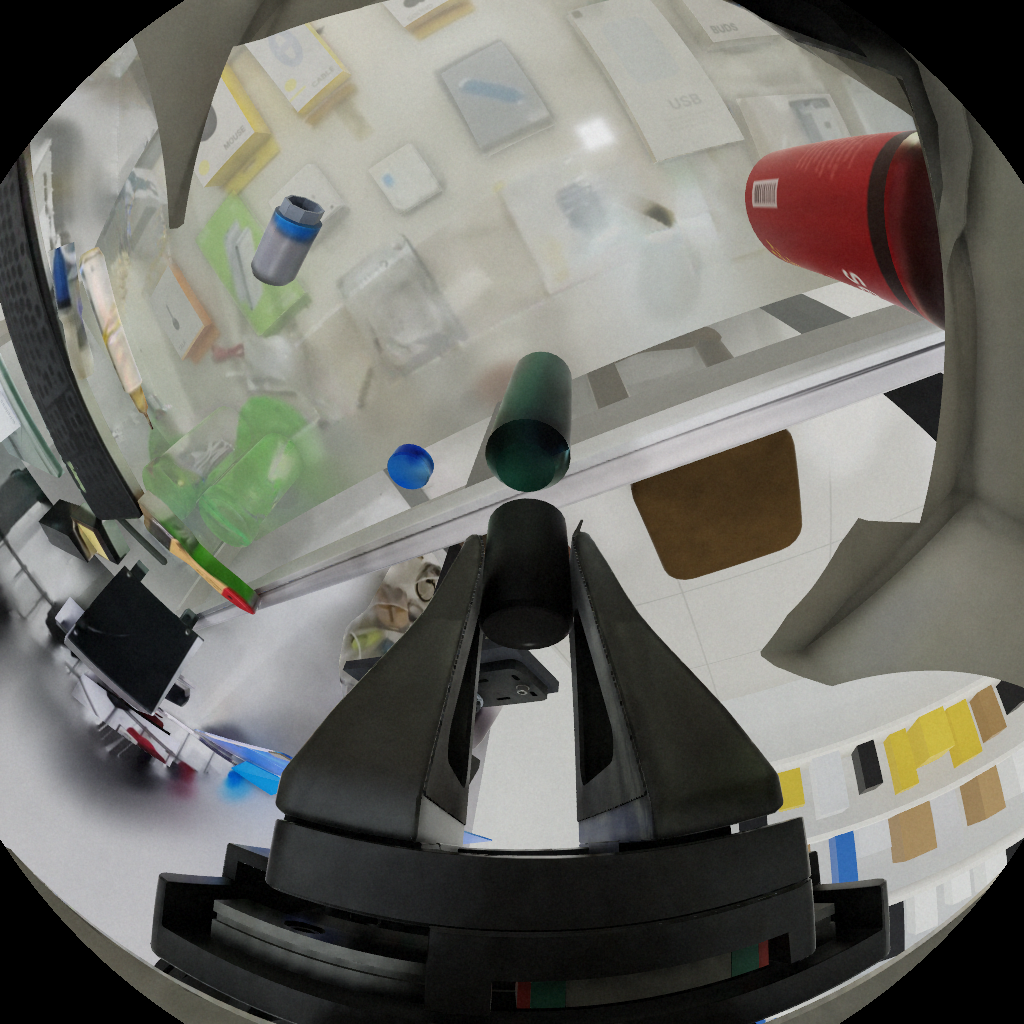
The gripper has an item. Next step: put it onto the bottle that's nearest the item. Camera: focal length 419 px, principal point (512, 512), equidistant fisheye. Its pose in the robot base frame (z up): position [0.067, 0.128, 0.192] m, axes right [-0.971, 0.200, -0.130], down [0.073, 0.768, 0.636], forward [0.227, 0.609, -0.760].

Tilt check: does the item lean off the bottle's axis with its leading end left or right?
left

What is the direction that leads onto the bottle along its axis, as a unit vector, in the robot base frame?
[0.00, 0.00, -1.00]

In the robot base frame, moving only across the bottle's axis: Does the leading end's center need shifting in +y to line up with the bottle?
no

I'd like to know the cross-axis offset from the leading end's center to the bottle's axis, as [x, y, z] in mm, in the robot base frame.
[3.3, -1.0, 0.0]

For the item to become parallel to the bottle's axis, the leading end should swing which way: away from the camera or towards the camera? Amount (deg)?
away, 3°
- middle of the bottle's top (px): (525, 468)
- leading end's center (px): (527, 527)
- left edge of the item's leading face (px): (488, 523)
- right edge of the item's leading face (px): (565, 531)
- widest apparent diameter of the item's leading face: 78 px
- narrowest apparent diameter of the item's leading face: 55 px
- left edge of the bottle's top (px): (493, 463)
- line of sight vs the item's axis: 45°
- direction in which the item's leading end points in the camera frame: [0.03, -0.68, 0.73]
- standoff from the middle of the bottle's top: 28 mm
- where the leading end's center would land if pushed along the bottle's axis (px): (536, 470)
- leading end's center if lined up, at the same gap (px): (514, 525)
